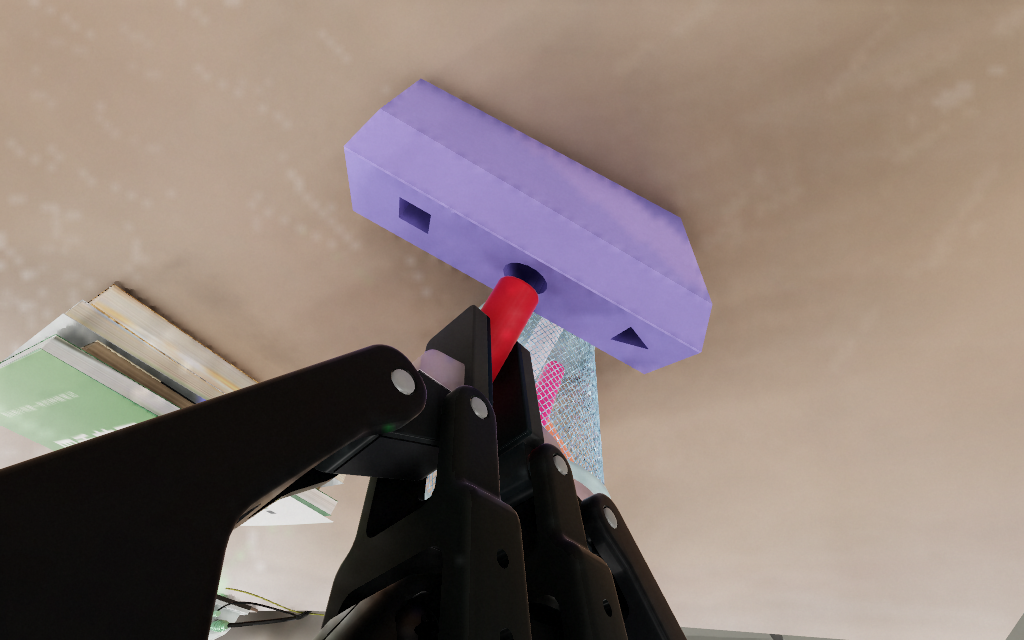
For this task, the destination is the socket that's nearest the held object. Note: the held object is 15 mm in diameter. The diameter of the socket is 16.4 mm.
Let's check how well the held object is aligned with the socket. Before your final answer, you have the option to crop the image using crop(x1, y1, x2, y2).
crop(470, 240, 590, 360)
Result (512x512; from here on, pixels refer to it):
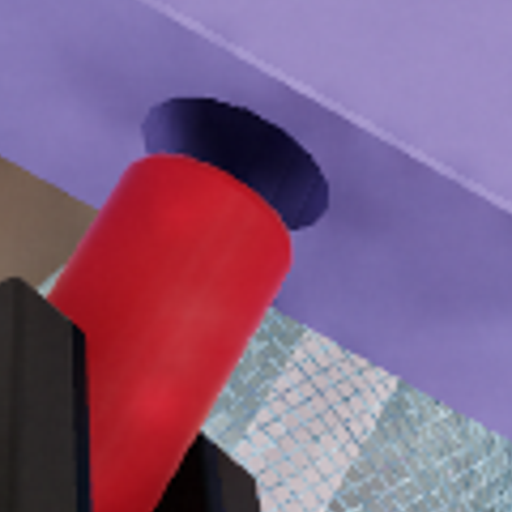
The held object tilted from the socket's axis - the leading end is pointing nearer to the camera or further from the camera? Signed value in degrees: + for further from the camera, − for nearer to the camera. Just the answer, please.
-5
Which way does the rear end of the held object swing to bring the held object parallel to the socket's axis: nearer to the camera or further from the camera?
nearer
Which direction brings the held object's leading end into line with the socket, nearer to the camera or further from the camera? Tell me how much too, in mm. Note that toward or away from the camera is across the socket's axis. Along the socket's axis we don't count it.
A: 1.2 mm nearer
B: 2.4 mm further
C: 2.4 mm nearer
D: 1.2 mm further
B
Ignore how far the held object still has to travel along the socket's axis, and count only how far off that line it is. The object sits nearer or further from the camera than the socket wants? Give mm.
Nearer, 2.4 mm.
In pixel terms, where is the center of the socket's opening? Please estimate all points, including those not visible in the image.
(234, 166)
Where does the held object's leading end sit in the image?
(215, 206)
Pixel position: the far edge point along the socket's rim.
(210, 213)
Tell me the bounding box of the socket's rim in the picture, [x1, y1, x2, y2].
[142, 97, 328, 231]
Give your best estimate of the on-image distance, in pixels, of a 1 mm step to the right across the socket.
12.3
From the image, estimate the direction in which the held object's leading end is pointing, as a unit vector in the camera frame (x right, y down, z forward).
[0.47, -0.81, 0.35]
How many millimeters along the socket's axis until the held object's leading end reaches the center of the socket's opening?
5.6 mm
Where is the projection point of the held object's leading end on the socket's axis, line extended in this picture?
(206, 219)
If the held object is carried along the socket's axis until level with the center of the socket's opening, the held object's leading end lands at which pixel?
(242, 152)
